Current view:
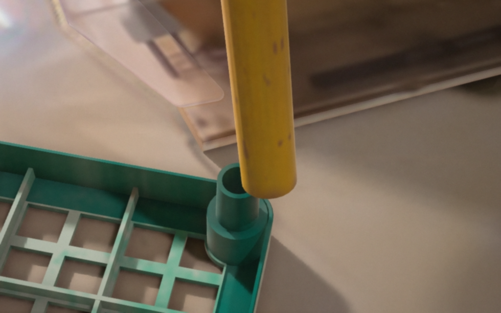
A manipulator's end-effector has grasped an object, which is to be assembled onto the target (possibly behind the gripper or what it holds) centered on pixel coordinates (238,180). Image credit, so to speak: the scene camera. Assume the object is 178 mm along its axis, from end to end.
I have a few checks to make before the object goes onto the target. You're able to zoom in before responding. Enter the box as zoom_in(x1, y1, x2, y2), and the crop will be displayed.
zoom_in(160, 30, 410, 280)
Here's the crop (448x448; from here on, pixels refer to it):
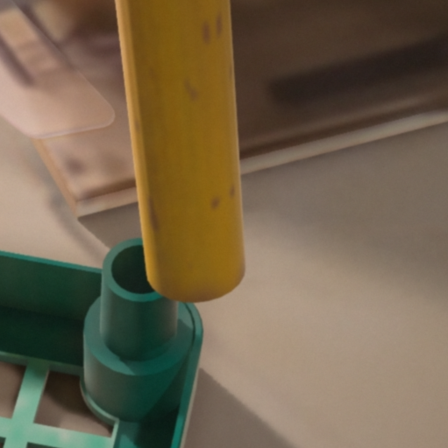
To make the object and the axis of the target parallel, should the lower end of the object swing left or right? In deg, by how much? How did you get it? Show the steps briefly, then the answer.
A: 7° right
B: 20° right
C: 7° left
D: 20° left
Lower end at x=196, y=269
50 mm back along its center line: x=177, y=56
If it were straight, that would be at x=211, y=102
The difference has a component of 36.6 px left
At about 5.77 px/mm, that's 36.6 / 5.77 = 6.3 mm
Its top leans asin(6.3 / 50) = 7° that way, so its lower end points right
Final answer: C
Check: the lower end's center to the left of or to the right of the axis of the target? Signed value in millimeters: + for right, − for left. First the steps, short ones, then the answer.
Lower end at x=196, y=269, target at x=140, y=269
Gap along the axis ≈ 4.8 mm
Pushed straight on, it lands at x=194, y=282
Its miss has a component of 54.6 px right
Scale that way ≈ 5.01 px/mm
Offset = 54.6 / 5.01 = 10.9 mm
Final answer: +10.9
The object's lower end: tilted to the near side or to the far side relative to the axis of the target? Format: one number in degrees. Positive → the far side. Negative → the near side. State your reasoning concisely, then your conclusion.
Lower end at x=196, y=269
50 mm back along its center line: x=177, y=56
If it were straight, that would be at x=211, y=102
The difference has a component of 51.0 px to the far side
At about 4.3 px/mm, that's 51.0 / 4.3 = 11.9 mm
Its top leans asin(11.9 / 50) = 14° that way, so its lower end points to the near side
Final answer: -14
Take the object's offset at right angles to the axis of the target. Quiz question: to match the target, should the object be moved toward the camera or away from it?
Away from it
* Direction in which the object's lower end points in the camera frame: [0.08, 0.77, 0.63]
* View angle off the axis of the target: 35°
